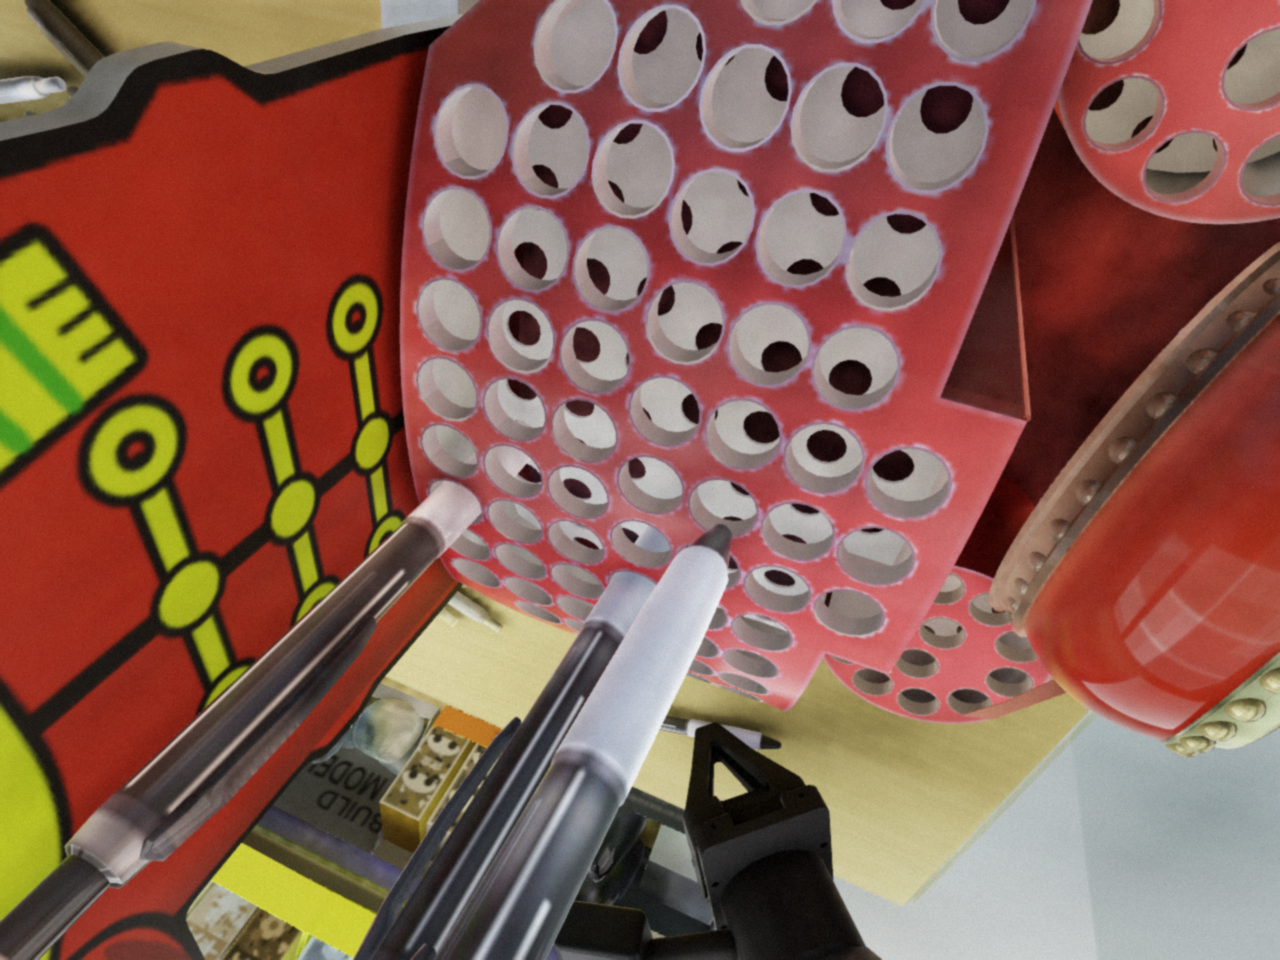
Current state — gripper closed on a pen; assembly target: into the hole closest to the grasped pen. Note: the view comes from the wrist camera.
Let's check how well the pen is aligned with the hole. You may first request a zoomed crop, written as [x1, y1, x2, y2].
[600, 420, 850, 670]
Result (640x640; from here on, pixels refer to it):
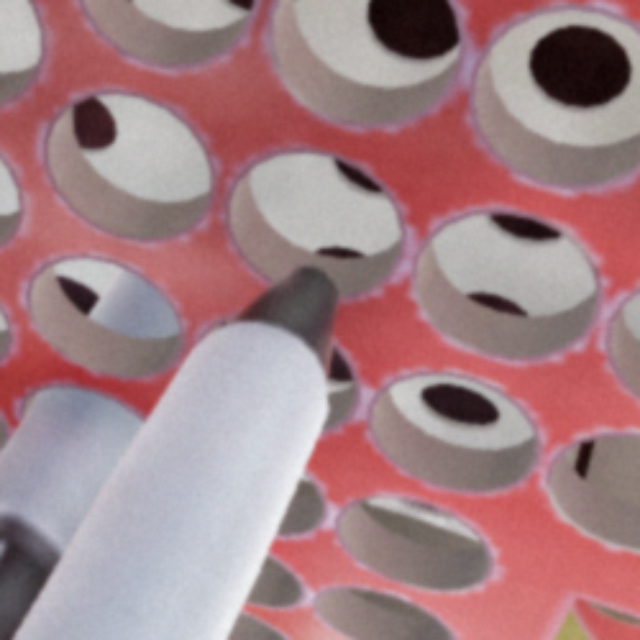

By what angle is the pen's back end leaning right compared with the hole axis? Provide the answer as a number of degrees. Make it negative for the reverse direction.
-3

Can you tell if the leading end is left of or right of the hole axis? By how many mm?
1.8 mm right

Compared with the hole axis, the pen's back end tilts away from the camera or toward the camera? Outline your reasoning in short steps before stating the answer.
If it were straight, the pen would be seen about 41° from end-on
It's seen about 39° from end-on
Its back end leans 41 - 39 = 2° toward the camera, so its leading end points away from the camera
Answer: Toward

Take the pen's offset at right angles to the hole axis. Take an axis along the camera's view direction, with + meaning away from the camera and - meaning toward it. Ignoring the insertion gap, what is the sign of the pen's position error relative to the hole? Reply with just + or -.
+

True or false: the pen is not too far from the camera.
False
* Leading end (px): x=315, y=280
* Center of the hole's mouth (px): x=313, y=225
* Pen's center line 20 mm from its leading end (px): x=224, y=448
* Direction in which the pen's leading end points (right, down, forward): [0.38, -0.50, 0.78]
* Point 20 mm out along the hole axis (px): x=233, y=402
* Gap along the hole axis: 2.2 mm
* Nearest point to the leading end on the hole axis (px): x=305, y=242
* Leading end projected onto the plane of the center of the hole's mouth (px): x=323, y=262
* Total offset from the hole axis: 3.4 mm
